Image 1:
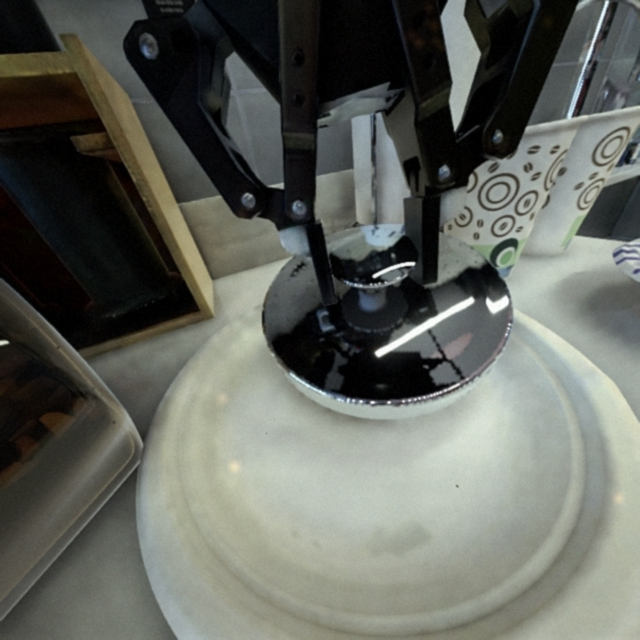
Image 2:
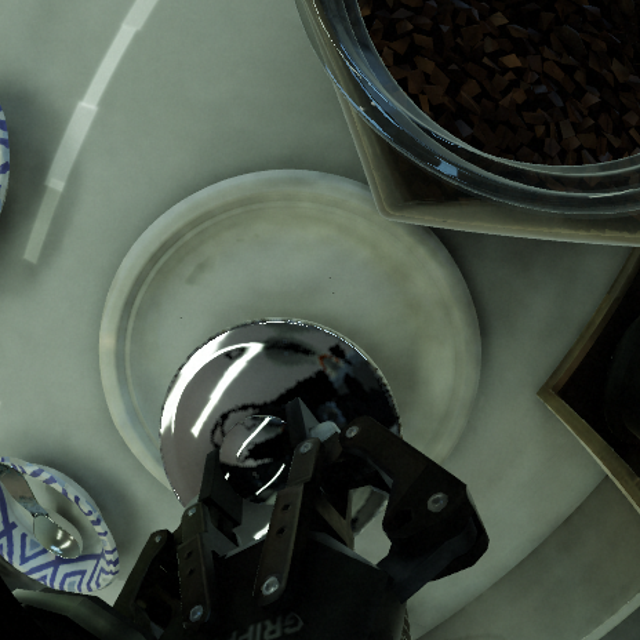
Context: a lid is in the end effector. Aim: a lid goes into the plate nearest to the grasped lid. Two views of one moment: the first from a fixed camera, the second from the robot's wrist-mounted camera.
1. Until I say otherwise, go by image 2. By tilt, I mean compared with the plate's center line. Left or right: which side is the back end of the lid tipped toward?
Left

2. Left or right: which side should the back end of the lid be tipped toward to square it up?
Right

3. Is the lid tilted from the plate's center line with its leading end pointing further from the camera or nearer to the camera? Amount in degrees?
Further, 16°

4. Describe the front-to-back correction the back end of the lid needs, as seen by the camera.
Leaning away from the camera

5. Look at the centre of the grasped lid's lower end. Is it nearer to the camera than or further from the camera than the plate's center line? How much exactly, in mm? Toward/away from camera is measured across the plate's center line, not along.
Further, 25.8 mm
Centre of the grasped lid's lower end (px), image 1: (372, 306)
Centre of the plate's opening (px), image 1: (349, 356)
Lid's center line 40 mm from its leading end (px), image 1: (371, 250)
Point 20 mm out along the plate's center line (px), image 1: (346, 328)
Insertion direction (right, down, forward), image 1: [0.15, 0.82, 0.55]
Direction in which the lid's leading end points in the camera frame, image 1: [0.19, 0.61, 0.77]
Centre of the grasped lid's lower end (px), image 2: (278, 440)
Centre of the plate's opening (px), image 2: (288, 381)
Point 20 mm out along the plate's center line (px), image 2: (287, 397)
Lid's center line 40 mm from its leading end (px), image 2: (262, 463)
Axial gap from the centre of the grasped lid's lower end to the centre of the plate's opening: 20.3 mm
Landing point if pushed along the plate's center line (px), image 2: (280, 422)
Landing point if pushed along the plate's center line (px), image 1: (373, 332)

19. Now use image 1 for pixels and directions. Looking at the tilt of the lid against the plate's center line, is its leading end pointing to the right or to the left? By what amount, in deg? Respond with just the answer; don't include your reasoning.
Right, 1°

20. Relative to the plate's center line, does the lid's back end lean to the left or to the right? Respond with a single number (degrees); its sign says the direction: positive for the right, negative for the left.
-1

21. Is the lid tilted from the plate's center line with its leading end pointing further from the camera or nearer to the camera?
Further

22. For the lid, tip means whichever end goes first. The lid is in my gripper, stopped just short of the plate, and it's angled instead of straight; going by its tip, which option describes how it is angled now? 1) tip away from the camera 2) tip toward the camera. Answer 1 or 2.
1
